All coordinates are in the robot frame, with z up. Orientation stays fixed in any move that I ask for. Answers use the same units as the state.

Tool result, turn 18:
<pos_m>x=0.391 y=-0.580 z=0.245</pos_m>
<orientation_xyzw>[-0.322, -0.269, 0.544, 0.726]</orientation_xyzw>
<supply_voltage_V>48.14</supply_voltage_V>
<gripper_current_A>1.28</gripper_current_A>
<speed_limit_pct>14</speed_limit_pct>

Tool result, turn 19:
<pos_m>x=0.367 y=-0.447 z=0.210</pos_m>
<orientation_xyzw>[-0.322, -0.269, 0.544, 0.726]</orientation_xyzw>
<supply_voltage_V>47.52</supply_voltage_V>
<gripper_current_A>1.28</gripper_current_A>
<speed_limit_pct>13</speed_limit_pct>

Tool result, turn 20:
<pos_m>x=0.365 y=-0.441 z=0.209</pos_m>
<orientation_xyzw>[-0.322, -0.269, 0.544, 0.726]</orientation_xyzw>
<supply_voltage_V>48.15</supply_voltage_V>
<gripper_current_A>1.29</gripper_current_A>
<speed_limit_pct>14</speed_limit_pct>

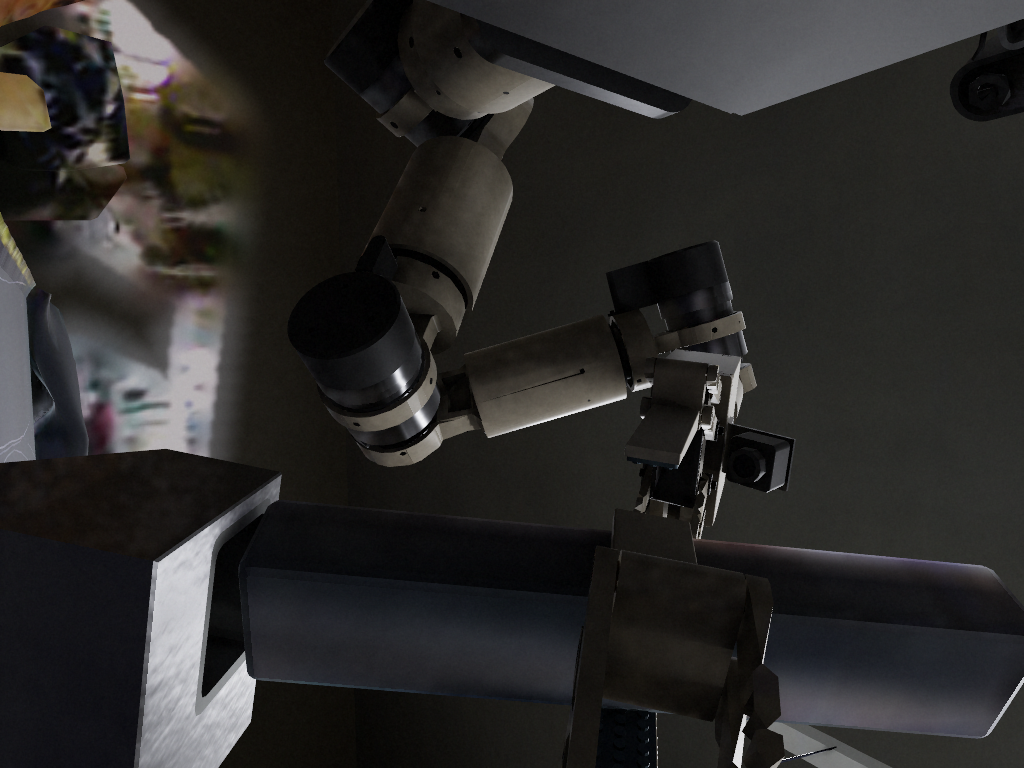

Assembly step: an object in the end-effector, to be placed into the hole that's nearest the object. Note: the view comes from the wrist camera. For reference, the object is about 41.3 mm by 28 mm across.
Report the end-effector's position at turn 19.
x=0.367 y=-0.447 z=0.210
